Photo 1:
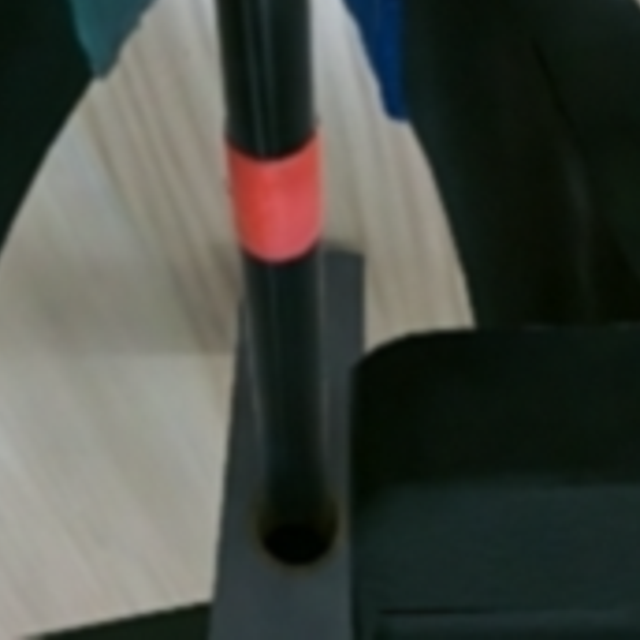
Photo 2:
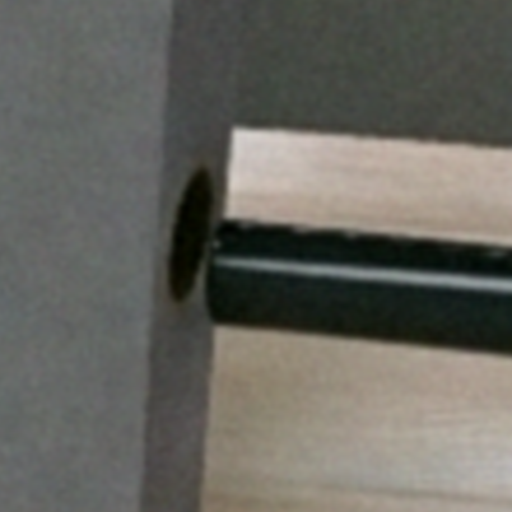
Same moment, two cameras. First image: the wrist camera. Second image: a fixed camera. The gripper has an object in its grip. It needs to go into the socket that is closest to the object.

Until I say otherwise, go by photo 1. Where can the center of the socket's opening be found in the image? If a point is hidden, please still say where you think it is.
(297,519)
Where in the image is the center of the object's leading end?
(296,489)
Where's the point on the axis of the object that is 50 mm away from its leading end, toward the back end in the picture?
(286,334)
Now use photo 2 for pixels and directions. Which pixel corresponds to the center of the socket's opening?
(191,235)
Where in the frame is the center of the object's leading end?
(212,271)
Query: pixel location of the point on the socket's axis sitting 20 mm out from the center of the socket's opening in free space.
(381,272)
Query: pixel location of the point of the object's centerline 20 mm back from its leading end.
(404,291)
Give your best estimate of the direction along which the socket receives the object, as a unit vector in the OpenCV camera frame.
[-0.96, -0.21, 0.17]
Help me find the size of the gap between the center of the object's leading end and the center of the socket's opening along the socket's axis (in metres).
0.0024 m
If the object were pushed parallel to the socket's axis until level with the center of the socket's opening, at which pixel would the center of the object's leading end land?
(190,267)
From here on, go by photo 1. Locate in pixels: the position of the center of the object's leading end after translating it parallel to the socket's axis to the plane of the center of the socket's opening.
(295,496)
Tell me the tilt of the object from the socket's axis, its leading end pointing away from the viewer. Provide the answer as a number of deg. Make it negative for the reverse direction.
+4.2
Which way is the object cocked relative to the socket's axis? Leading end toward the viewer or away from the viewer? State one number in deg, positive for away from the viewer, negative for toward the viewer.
+4.2
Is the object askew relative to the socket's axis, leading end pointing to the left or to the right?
right
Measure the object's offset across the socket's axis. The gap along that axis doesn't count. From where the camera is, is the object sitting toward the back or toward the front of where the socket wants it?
back
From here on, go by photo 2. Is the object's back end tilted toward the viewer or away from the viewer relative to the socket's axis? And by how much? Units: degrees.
away, 1.9°
